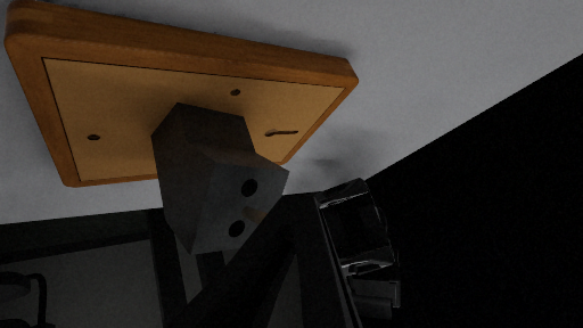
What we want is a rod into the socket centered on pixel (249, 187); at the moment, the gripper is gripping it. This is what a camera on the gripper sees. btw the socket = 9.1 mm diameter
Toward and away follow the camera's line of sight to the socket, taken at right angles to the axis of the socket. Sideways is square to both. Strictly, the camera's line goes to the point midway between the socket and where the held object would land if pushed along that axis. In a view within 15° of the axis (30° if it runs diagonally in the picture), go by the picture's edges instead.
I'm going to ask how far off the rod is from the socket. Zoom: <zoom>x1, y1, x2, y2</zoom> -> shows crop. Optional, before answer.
<zoom>180, 160, 300, 280</zoom>
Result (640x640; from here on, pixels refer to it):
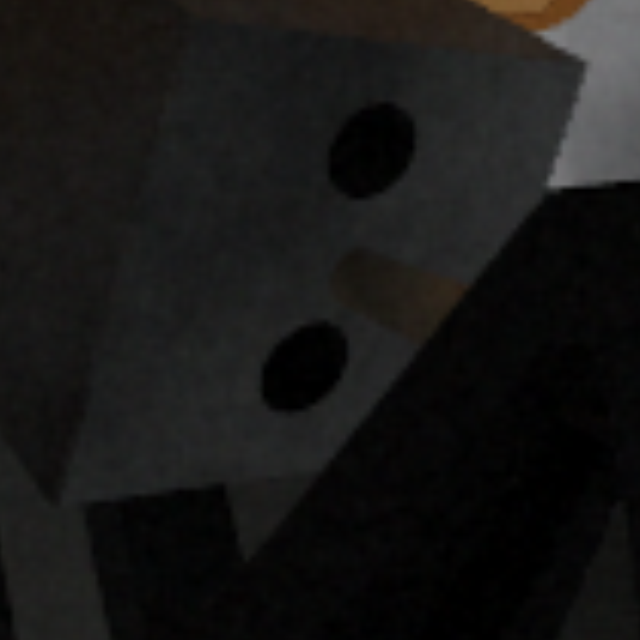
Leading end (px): (351, 276)
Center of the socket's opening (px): (373, 151)
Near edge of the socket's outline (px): (342, 125)
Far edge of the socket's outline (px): (402, 175)
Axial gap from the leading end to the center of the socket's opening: 6 mm
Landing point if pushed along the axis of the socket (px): (313, 244)

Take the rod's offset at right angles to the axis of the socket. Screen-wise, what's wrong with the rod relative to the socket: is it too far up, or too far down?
It's too far down on the screen.

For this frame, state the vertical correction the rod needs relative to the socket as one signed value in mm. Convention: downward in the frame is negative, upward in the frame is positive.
+9 mm

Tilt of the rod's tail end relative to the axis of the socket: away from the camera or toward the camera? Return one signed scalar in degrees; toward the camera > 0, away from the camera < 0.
-1.4

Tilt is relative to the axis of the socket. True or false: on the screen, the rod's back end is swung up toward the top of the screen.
True

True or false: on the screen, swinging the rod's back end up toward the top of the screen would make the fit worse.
True
